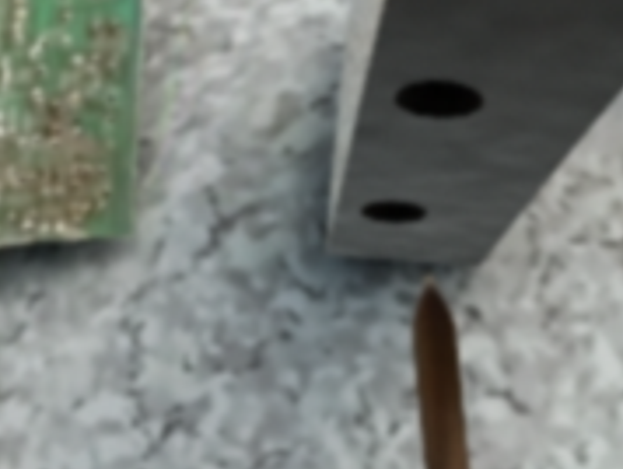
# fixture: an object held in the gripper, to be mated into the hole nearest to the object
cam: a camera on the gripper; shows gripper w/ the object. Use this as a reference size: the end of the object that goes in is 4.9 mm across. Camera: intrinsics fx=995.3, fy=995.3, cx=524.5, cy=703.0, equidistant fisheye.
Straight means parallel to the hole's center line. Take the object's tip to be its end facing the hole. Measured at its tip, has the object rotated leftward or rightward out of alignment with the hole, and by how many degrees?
Leftward, 8.0°
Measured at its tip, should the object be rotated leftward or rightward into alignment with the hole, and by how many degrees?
Rightward, 8.0°
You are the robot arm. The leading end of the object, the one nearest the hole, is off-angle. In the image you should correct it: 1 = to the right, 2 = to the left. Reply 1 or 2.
1
